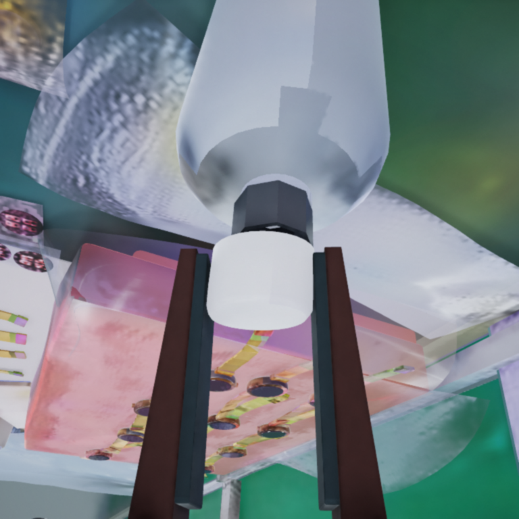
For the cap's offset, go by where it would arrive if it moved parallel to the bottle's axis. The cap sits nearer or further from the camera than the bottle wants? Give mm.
Nearer, 2.1 mm.

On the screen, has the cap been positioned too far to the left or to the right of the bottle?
It has been positioned too far to the left.

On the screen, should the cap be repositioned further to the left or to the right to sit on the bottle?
It should be repositioned further to the right.

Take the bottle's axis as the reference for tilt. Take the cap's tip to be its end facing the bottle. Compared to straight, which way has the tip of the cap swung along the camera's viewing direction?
Toward the camera
